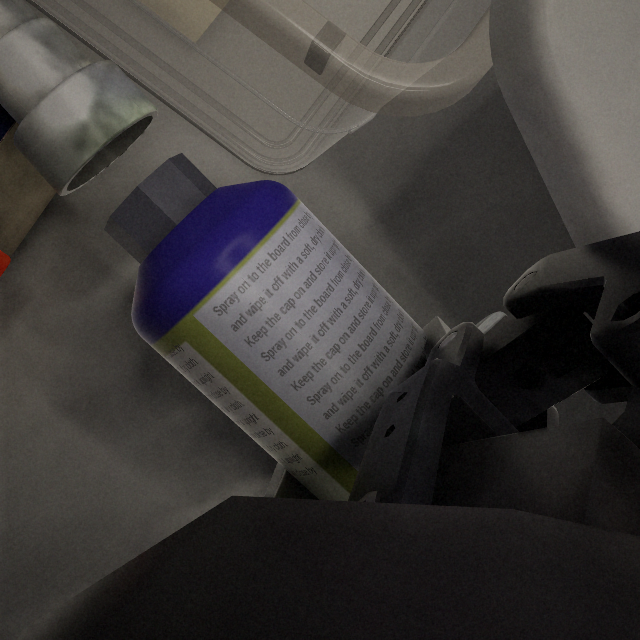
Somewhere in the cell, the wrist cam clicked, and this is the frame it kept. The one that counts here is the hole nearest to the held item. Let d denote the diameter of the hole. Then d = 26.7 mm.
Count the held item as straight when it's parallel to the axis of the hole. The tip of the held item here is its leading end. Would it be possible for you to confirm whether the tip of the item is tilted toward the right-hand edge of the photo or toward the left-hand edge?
It is tilted toward the left-hand edge.

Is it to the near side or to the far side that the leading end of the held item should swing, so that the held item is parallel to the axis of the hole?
near side

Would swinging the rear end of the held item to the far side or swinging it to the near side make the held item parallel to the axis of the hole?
far side

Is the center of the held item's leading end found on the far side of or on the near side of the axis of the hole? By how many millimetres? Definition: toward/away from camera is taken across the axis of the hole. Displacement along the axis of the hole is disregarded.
5.8 mm to the near side

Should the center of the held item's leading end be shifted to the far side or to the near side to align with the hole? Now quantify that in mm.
5.8 mm to the far side
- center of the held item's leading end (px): [143, 190]
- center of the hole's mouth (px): [110, 153]
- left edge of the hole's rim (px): [67, 191]
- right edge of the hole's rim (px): [152, 116]
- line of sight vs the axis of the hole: 83 degrees
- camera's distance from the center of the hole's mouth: 16.2 cm
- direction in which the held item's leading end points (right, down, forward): [-0.69, -0.69, -0.21]
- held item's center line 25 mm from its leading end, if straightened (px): [215, 269]
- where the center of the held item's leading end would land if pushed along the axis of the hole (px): [106, 151]
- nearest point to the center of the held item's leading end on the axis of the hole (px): [145, 191]
